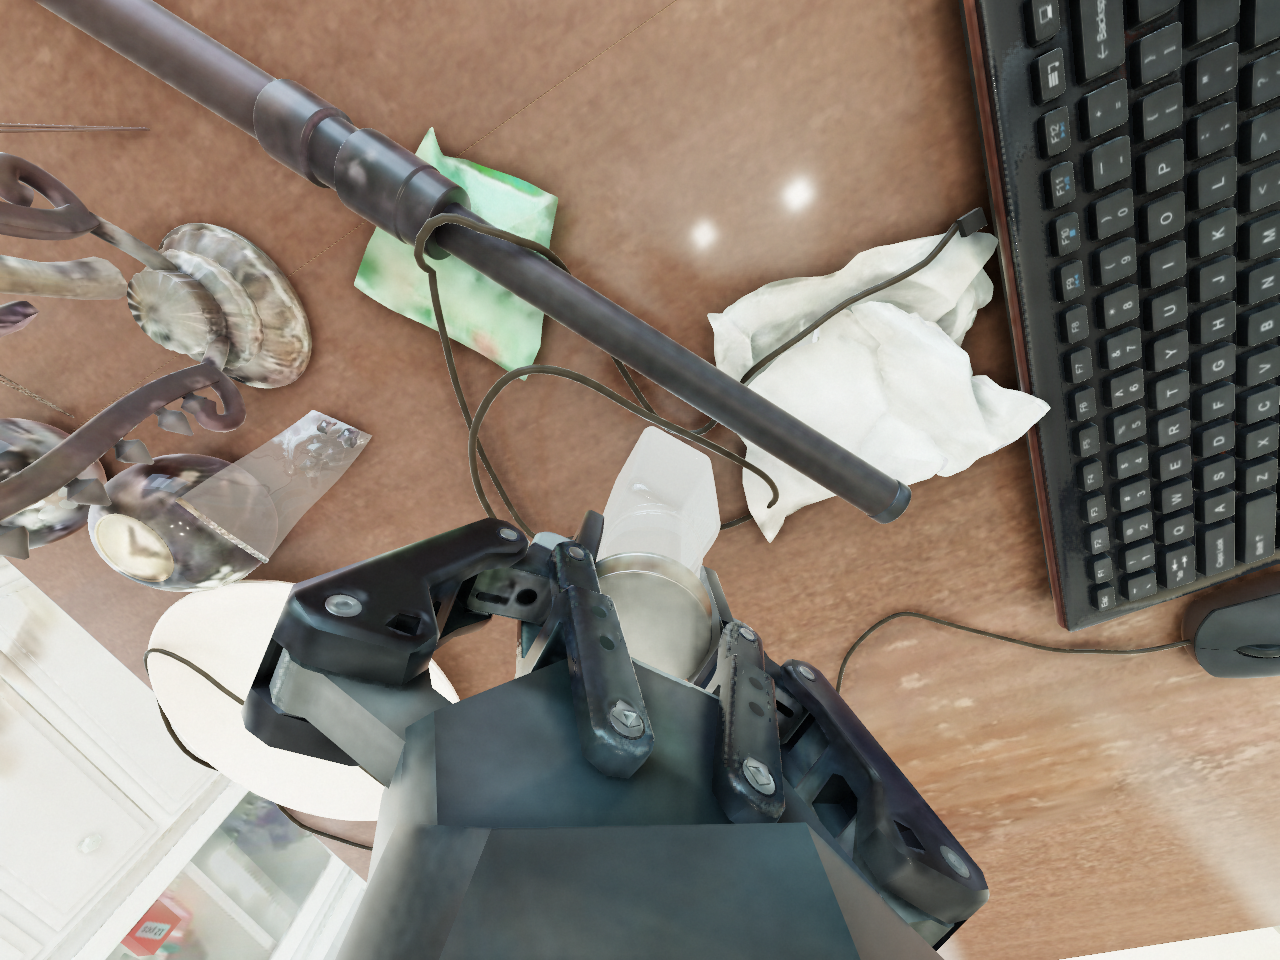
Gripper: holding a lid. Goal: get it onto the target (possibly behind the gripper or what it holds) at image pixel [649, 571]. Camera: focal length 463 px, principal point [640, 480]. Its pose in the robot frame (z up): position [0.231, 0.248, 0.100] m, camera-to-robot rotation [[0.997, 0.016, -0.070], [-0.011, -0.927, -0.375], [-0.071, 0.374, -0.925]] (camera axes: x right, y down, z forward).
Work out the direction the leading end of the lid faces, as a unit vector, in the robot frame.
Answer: [-0.02, -0.03, -1.00]
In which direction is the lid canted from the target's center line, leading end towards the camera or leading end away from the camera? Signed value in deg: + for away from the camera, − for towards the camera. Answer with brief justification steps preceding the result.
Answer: If it were straight, the lid would be seen about 38° from end-on
It's seen about 37° from end-on
Its tail end leans 38 - 37 = 1° towards the camera, so its leading end points away from the camera
Final answer: 1
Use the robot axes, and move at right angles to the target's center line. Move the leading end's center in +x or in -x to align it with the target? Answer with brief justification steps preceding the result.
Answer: Move right ≈ 2.2 mm, along [1.00, -0.09, 0.00]
Move away from the camera ≈ -0.2 mm, along [-0.09, -1.00, 0.00]
x: 2.2 × 1.0 + -0.2 × -0.09 = 2.2 mm
Final answer: +x
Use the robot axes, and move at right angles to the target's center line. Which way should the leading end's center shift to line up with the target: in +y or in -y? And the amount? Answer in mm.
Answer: 0.0 mm
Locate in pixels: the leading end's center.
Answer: [638, 613]
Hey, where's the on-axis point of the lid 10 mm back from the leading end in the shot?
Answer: [637, 634]
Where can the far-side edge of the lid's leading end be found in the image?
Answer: [633, 670]
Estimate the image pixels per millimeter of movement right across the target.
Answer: 2.8
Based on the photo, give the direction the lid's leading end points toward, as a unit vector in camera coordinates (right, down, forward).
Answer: [0.05, -0.35, 0.94]
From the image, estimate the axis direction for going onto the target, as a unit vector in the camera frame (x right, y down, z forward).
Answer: [0.07, -0.37, 0.92]
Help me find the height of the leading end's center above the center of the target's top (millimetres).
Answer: 23.7
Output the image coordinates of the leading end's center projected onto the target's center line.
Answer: [645, 613]
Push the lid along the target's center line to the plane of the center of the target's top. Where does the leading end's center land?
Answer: [643, 571]
